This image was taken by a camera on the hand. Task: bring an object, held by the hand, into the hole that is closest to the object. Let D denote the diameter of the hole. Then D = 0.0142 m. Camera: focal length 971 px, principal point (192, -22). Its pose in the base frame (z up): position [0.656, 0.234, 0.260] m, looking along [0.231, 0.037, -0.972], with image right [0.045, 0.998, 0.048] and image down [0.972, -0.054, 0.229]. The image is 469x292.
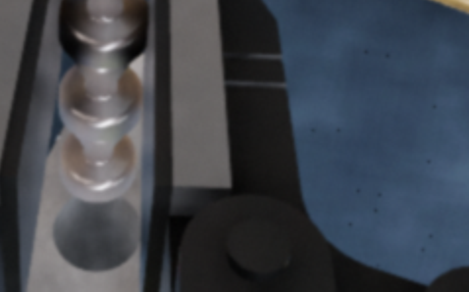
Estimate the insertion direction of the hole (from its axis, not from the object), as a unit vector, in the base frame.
[0.82, -0.09, -0.57]
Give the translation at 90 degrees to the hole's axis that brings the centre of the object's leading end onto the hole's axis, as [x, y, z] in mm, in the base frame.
[-0.9, 0.3, -1.3]
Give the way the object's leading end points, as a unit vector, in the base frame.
[0.81, -0.10, -0.57]
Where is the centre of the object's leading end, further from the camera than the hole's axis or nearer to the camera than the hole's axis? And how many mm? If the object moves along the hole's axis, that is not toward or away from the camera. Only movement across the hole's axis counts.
nearer, 1.6 mm
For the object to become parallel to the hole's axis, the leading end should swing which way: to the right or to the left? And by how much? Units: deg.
right, 0.7 degrees
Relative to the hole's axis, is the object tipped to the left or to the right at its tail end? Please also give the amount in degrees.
right, 0.7 degrees
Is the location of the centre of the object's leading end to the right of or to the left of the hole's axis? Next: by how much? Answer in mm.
left, 0.2 mm
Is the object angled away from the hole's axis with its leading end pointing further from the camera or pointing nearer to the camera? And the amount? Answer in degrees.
further, 0.4 degrees
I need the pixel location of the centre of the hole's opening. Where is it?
(97, 230)
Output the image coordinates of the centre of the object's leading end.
(97, 170)
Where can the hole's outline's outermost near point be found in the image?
(96, 271)
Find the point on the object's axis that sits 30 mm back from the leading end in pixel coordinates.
(103, 42)
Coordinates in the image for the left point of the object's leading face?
(59, 170)
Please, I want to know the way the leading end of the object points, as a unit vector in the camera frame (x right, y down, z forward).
[-0.10, 0.67, 0.74]
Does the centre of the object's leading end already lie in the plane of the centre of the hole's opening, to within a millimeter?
no
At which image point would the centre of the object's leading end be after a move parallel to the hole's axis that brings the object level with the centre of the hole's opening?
(95, 239)
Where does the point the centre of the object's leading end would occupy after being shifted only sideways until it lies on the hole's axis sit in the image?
(99, 161)
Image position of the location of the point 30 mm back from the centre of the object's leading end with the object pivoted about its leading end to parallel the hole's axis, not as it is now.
(100, 41)
